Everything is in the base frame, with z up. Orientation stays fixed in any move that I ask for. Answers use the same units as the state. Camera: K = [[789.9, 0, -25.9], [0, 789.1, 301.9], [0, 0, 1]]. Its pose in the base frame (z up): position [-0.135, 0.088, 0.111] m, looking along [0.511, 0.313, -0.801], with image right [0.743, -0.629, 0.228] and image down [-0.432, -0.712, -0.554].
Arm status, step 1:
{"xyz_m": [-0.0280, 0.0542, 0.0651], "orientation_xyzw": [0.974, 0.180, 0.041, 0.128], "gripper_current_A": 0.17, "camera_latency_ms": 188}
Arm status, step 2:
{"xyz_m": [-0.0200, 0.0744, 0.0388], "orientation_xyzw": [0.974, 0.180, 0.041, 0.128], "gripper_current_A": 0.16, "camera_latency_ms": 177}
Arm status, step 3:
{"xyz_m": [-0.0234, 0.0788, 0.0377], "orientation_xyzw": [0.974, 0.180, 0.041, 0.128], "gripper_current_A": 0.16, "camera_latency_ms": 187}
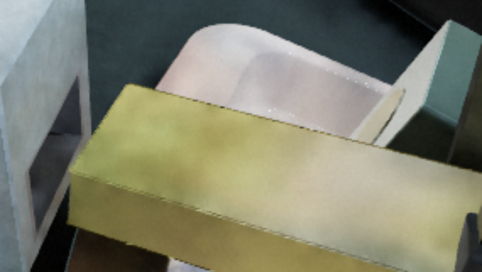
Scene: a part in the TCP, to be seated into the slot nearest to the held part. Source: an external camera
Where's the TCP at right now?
[-0.0234, 0.0788, 0.0377]

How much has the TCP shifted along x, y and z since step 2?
[-0.0034, 0.0044, -0.0011]

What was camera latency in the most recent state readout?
187 ms
